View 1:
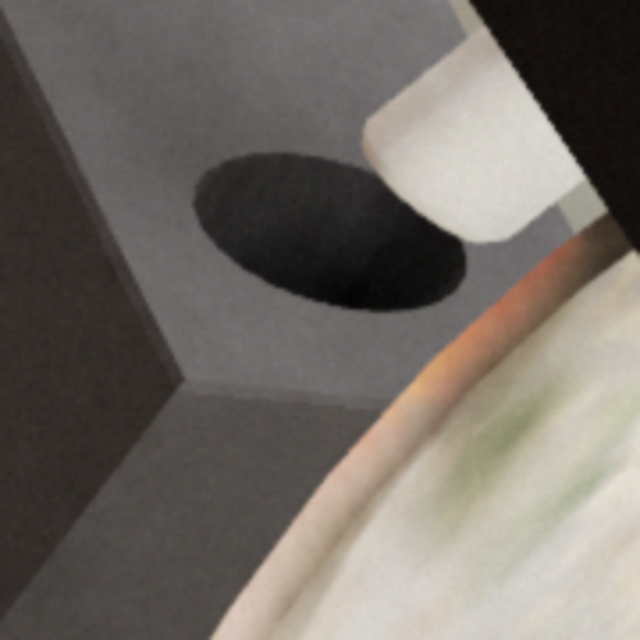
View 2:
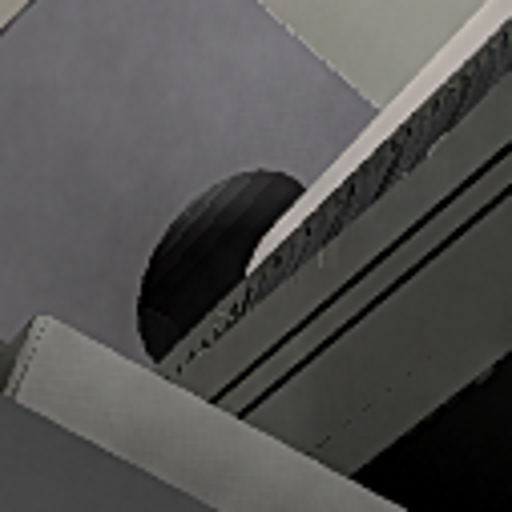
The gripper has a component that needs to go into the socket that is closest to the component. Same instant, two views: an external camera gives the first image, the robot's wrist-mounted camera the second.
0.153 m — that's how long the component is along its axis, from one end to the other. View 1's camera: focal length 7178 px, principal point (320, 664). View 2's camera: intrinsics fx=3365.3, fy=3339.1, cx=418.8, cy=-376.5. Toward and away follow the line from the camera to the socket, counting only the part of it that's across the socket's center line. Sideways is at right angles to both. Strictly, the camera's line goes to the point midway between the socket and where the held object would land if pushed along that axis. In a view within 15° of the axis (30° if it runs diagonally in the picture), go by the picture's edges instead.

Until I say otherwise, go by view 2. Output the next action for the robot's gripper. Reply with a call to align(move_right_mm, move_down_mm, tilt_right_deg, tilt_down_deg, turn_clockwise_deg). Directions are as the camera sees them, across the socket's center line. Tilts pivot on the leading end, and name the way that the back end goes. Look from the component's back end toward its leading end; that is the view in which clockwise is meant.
align(-2.5, -2.0, -12, 15, 0)
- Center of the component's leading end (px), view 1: (426, 189)
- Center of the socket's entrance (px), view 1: (331, 232)
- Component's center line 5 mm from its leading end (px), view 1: (504, 127)
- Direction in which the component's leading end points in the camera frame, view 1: [-0.75, 0.58, 0.33]
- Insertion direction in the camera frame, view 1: [-0.51, 0.64, 0.57]
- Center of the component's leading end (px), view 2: (292, 276)
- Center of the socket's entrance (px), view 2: (230, 272)
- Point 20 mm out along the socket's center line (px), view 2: (315, 183)
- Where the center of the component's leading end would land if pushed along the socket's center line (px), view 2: (264, 303)
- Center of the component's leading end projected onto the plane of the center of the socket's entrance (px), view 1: (356, 279)
